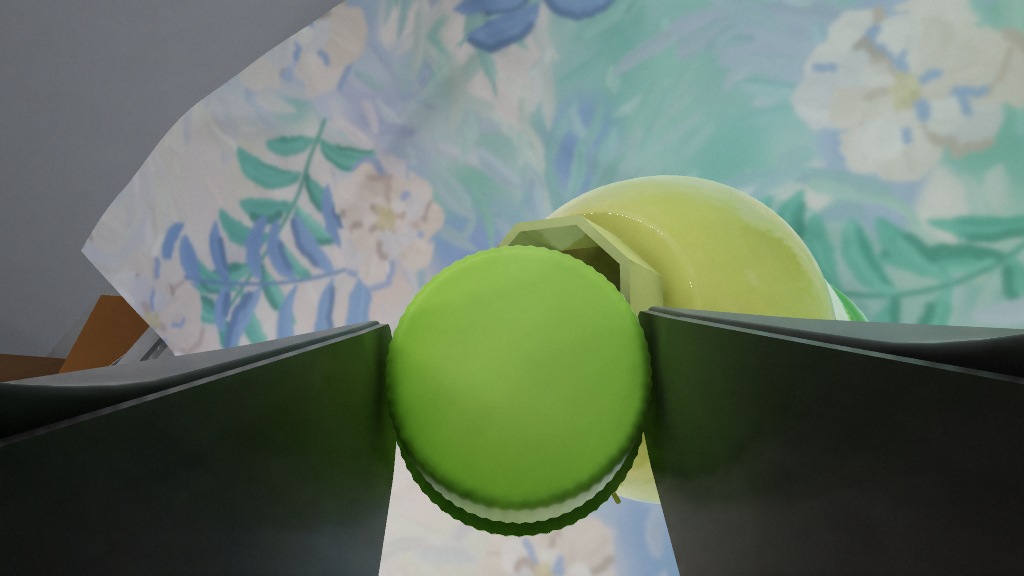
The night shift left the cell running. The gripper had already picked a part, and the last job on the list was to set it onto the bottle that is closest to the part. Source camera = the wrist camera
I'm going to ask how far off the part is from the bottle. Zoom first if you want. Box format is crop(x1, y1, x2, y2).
crop(180, 6, 750, 576)
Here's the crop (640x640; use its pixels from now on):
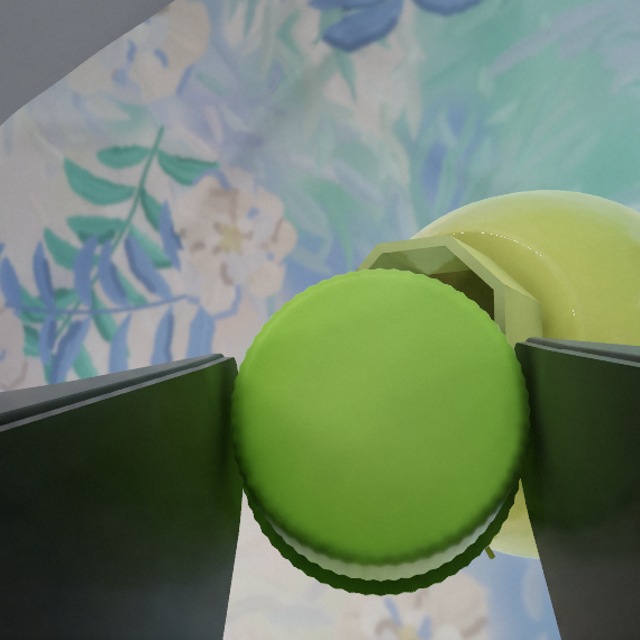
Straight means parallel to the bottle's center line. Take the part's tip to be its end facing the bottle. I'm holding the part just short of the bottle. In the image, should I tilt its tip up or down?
Up
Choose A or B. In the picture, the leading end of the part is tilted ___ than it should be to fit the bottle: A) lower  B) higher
A
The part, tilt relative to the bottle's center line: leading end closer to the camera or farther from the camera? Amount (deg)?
Farther, 24°
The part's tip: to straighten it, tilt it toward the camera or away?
Toward, by 24°.
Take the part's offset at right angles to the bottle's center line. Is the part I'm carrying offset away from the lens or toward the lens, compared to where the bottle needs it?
It's offset toward the lens.
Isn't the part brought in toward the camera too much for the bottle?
Yes
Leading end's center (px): (381, 448)
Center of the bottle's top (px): (414, 332)
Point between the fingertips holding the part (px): (366, 381)
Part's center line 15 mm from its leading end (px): (380, 418)
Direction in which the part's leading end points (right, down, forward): [0.01, 0.33, 0.94]
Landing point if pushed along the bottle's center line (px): (418, 450)
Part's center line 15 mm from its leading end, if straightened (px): (314, 444)
